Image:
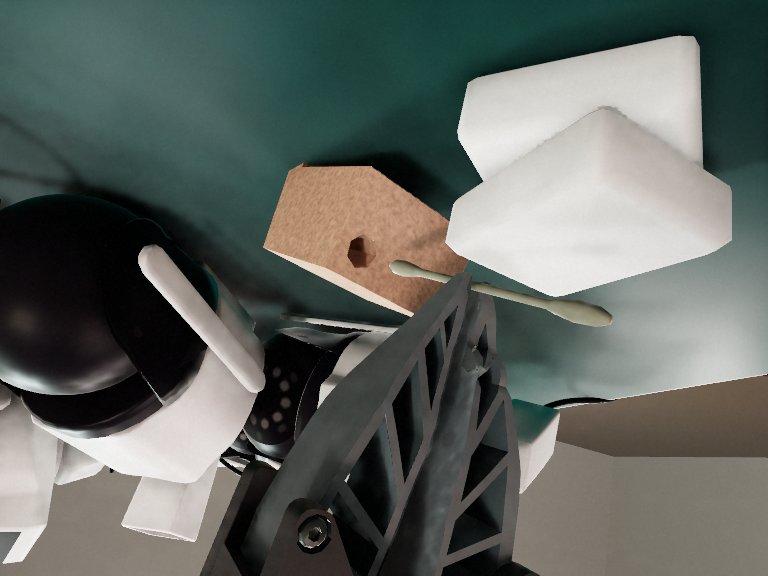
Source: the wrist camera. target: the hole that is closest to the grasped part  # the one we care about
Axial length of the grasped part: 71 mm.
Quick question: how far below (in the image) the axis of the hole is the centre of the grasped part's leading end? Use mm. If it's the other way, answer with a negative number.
2
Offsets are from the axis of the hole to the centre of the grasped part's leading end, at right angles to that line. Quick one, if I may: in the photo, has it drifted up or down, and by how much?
Down, 2 mm
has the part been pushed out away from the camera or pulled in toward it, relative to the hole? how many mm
pushed out away from the camera, 6 mm
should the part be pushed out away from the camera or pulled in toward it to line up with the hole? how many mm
pulled in toward the camera, 6 mm
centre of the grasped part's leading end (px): (392, 265)
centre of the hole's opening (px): (362, 251)
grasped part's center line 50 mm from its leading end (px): (522, 298)
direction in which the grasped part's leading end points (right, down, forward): [-0.55, -0.18, 0.82]
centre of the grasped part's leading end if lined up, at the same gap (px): (377, 255)
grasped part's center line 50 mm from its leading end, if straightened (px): (521, 299)
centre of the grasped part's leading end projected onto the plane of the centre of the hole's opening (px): (376, 261)
